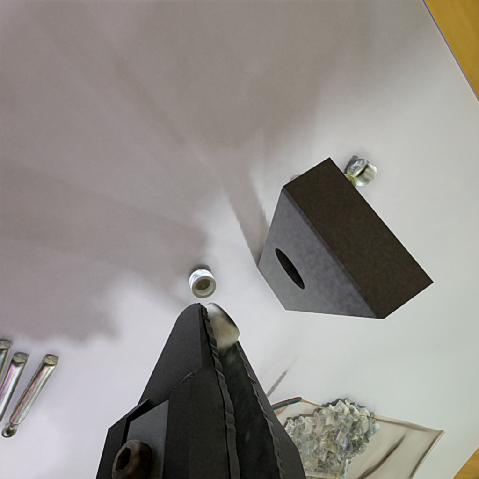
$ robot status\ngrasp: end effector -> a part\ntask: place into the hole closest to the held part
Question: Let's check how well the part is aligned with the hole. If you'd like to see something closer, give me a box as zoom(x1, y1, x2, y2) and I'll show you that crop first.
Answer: zoom(190, 200, 360, 370)
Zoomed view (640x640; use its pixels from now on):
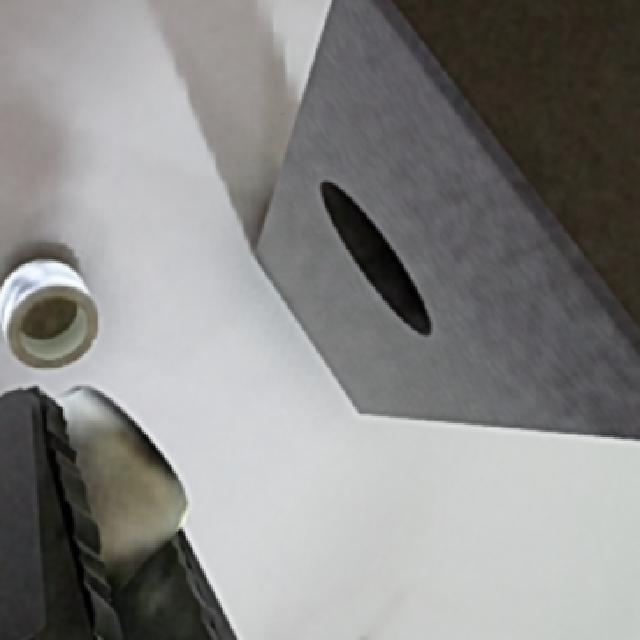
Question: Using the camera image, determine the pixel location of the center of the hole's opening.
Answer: (373, 257)
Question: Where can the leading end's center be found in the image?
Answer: (140, 441)
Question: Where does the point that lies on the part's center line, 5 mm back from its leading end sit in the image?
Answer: (95, 483)
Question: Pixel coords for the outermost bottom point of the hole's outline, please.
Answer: (427, 335)
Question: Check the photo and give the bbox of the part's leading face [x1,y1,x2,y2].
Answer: [85, 375, 198, 508]
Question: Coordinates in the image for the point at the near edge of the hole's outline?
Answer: (390, 245)
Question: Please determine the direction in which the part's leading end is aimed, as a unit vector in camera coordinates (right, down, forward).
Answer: [0.73, -0.58, 0.36]
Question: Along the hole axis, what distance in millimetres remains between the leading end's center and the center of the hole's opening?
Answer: 26.9 mm
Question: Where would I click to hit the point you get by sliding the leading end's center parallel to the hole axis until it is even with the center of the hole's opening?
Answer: (398, 267)
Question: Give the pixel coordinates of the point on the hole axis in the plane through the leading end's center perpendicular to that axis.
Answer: (133, 419)
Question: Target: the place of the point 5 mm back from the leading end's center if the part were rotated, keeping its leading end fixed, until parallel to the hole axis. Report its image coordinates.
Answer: (90, 475)
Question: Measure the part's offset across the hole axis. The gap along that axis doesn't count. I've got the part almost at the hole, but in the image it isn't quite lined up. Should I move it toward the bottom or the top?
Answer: top
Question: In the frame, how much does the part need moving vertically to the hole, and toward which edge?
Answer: 1.9 mm, toward the top edge
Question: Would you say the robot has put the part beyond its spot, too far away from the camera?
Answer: No
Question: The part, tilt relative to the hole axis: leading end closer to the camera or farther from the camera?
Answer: Farther
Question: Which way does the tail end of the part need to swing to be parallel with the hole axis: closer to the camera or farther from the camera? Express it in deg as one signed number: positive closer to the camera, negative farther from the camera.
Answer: -13
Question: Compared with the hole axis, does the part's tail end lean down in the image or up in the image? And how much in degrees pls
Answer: 9 deg down
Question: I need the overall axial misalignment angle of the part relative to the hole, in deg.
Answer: 16
